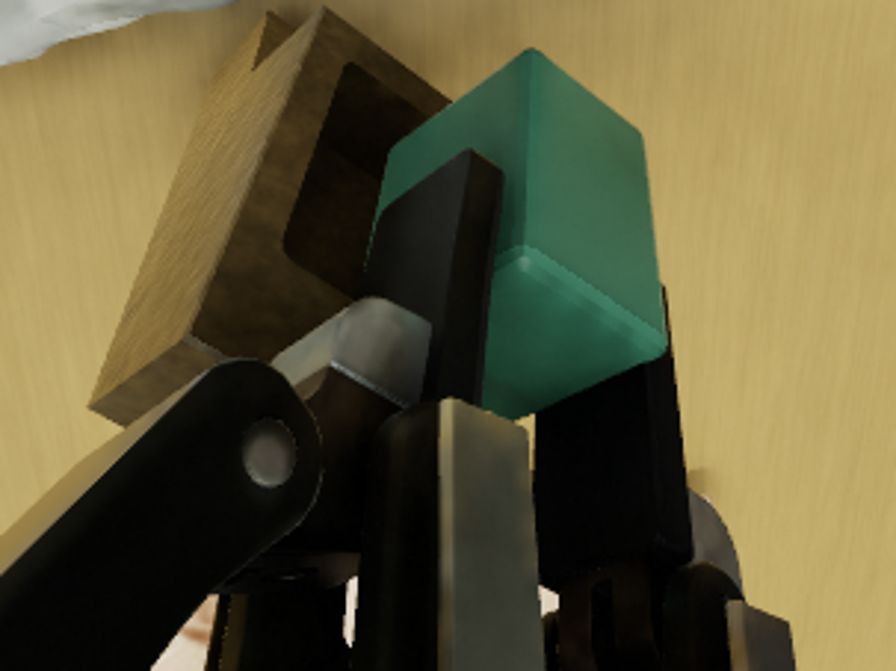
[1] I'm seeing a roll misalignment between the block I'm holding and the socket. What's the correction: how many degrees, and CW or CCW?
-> 2° CW

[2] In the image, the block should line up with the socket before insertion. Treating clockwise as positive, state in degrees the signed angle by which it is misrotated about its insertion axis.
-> -2°

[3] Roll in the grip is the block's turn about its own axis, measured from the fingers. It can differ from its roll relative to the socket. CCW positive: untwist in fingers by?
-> -2°

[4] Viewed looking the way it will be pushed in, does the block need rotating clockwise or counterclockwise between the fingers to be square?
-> clockwise

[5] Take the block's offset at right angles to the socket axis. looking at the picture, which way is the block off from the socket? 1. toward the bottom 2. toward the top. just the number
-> 1

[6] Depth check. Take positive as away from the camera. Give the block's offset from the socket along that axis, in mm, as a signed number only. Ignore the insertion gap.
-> -5
